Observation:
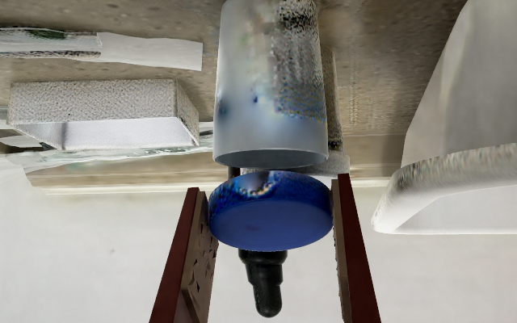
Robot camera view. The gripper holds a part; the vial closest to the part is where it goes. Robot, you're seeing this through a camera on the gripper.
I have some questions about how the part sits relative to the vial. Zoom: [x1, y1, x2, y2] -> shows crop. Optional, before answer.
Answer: [180, 80, 370, 270]
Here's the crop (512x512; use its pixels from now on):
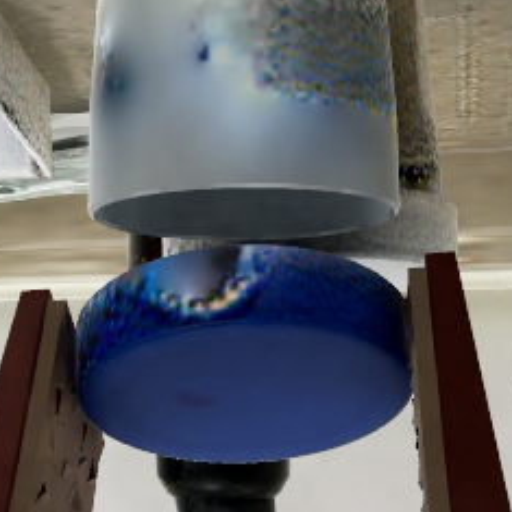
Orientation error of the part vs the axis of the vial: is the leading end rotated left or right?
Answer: left
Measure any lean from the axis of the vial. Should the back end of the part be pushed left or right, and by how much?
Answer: Left, 2°
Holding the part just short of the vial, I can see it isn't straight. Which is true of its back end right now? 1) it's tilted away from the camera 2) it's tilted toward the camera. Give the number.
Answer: 2
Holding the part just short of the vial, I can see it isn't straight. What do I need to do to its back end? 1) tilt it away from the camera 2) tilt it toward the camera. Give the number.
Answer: 1
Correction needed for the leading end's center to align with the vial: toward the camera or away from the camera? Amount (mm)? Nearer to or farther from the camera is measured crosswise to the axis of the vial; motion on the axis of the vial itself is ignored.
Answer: toward, 8 mm
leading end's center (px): (242, 328)
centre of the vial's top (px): (243, 216)
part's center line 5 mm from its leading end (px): (244, 365)
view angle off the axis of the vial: 80 deg
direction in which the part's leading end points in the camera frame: [-0.03, -0.85, 0.52]
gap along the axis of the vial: 12 mm
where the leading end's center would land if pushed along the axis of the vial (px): (241, 227)
